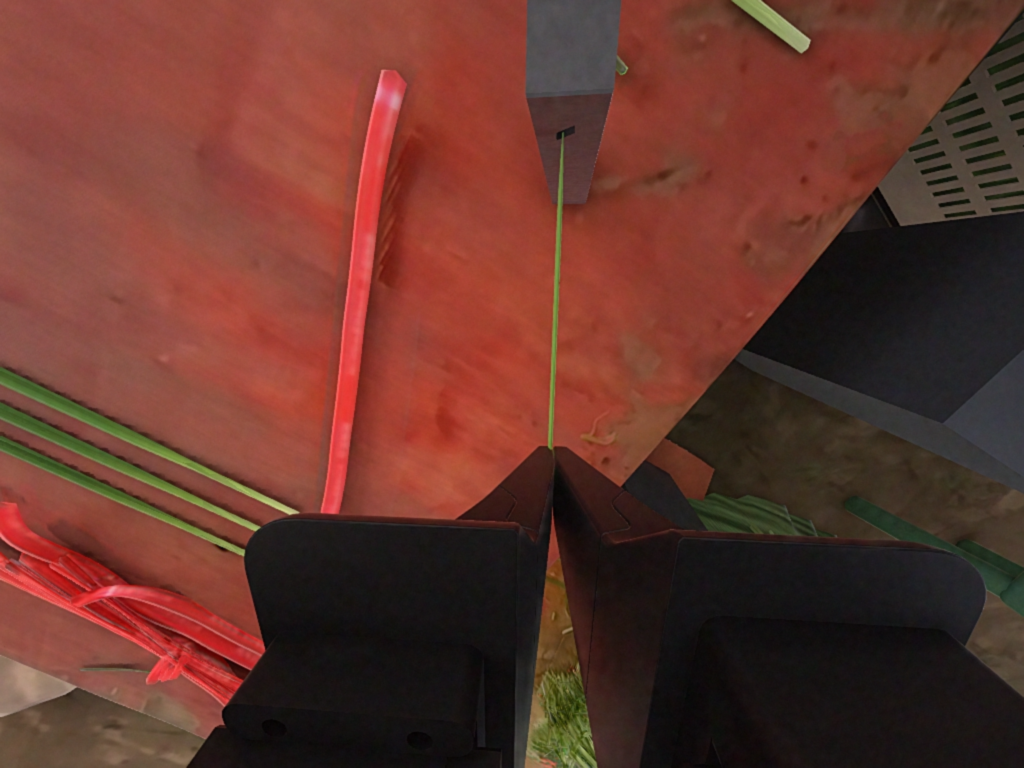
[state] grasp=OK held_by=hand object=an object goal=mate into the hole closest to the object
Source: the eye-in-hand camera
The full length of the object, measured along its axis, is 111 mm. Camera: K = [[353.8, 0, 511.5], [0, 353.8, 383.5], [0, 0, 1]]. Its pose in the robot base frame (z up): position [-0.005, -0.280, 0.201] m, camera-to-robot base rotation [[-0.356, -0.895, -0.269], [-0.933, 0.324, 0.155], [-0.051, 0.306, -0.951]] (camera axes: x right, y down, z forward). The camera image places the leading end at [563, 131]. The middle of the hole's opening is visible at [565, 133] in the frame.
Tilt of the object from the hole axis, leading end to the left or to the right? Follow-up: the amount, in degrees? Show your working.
Leading end at [563, 131]
50 mm back along its center line: [554, 340]
If it were straight, that would be at [553, 338]
The difference has a component of 1.4 px to the right
At about 3.61 px/mm, that's 1.4 / 3.61 = 0.4 mm
Its rear end leans asin(0.4 / 50) = 0° that way
=> 0°

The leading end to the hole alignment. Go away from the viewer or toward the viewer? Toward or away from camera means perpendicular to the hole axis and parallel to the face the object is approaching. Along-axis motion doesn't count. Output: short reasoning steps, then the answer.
Leading end at [563, 131], hole at [565, 133]
Gap along the axis ≈ 0.4 mm
Pushed straight in, it lands at [563, 129]
Its miss has a component of 3.6 px toward the viewer
Scale that way ≈ 1.53 px/mm
Offset = 3.6 / 1.53 = 2.4 mm
=> Away

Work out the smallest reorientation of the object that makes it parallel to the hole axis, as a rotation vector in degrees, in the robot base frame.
[-2, -4, 0]

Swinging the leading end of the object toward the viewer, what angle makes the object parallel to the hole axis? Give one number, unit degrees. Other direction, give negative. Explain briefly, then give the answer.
If it were straight, the object would be seen about 72° from end-on
It's seen about 68° from end-on
Its rear end leans 72 - 68 = 4° toward the viewer, so its leading end points away from the viewer
=> 4

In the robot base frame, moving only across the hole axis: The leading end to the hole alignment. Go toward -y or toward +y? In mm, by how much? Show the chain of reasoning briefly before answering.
Move to the right ≈ 0.5 mm, along [-0.37, -0.93, 0.07]
Move away from the viewer ≈ 2.3 mm, along [-0.03, -0.07, -1.00]
y: 0.5 × -0.93 + 2.3 × -0.07 = -0.6 mm
=> -y, 0.6 mm

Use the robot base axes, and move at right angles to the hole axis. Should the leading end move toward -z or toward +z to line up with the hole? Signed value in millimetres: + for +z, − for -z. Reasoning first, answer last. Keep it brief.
Move to the right ≈ 0.5 mm, along [-0.37, -0.93, 0.07]
Move away from the viewer ≈ 2.3 mm, along [-0.03, -0.07, -1.00]
z: 0.5 × 0.07 + 2.3 × -1.0 = -2.3 mm
=> -2.3

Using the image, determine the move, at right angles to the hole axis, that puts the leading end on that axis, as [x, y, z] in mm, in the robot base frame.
[-0.2, -0.6, -2.3]
